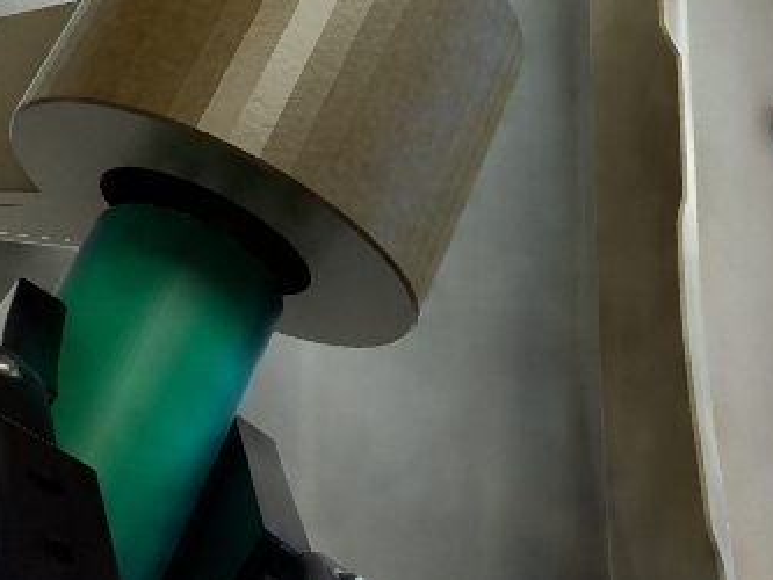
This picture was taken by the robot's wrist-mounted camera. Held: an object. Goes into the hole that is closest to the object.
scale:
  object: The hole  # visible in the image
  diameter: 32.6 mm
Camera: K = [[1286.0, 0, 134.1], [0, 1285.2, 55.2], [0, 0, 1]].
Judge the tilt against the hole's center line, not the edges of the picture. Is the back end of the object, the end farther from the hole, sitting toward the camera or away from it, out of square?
Toward the camera

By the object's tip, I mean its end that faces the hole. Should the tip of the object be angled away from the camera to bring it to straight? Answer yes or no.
no

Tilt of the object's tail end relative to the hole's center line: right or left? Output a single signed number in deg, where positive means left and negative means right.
0

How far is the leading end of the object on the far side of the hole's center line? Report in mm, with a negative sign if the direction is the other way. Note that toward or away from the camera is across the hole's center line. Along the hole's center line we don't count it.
3.9
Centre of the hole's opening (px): x=203, y=233
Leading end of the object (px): x=187, y=267
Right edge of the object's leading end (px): x=281, y=315
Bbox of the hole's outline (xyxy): [100, 166, 310, 295]
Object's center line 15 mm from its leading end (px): x=142, y=357
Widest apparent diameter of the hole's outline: 234 px
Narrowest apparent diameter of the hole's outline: 78 px
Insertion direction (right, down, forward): [0.45, -0.79, 0.42]
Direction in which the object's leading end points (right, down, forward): [0.42, -0.72, 0.55]
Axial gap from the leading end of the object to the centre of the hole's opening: 4.2 mm
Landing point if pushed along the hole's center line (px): x=199, y=241
